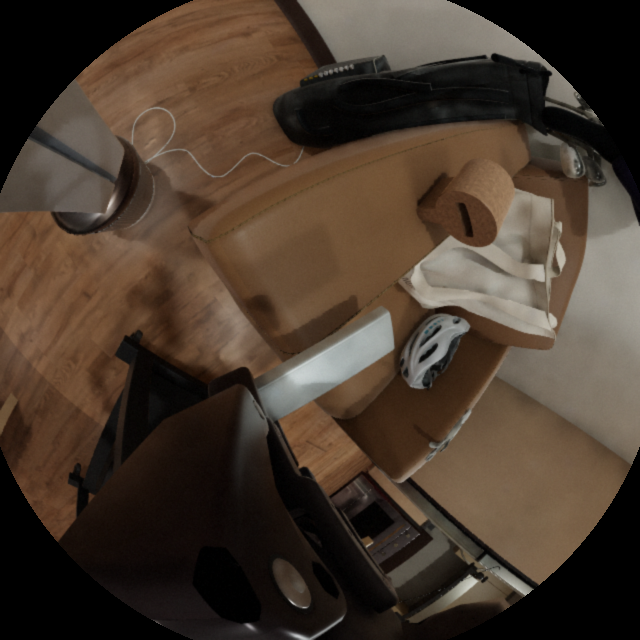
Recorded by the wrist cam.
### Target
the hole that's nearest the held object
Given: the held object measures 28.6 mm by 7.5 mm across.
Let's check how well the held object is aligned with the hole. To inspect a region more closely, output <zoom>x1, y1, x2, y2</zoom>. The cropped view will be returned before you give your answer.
<zoom>160, 100, 550, 490</zoom>
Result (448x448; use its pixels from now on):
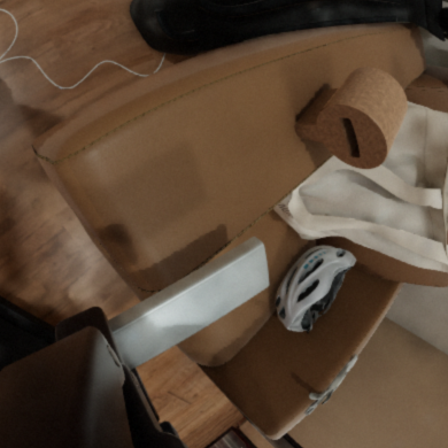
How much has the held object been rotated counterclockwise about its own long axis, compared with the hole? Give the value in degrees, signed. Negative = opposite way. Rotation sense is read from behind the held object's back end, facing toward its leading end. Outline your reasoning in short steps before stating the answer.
Across its leading end, its midline runs from (258,259) to (268,267)
Matched to the hole, that would run from (258,259) to (268,266)
So it's rolled about 2° clockwise
Answer: -2
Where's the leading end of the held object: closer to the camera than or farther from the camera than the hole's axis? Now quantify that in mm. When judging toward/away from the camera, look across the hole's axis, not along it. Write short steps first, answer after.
Leading end at (263,263), hole at (350,138)
Gap along the axis ≈ 94.6 mm
Pushed straight in, it lands at (351,138)
Its miss has a component of 0.4 px closer to the camera
Scale that way ≈ 1.1 px/mm
Offset = 0.4 / 1.1 = 0.4 mm
Answer: closer, 0.4 mm
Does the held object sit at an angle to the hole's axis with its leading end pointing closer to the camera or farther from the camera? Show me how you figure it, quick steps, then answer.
If it were straight, the held object would be seen about 77° from end-on
It's seen about 66° from end-on
Its back end leans 77 - 66 = 11° closer to the camera, so its leading end points farther from the camera
Answer: farther
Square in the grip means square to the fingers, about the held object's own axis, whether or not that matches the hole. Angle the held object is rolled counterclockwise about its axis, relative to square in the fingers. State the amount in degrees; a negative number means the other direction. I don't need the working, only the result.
-6
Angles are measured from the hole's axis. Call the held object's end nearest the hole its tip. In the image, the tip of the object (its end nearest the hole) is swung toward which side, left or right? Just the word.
right
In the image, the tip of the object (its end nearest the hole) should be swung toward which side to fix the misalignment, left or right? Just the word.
left
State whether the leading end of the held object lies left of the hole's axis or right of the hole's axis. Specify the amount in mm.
right, 0.6 mm
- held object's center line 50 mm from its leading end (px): (169,320)
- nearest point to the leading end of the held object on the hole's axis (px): (262,262)
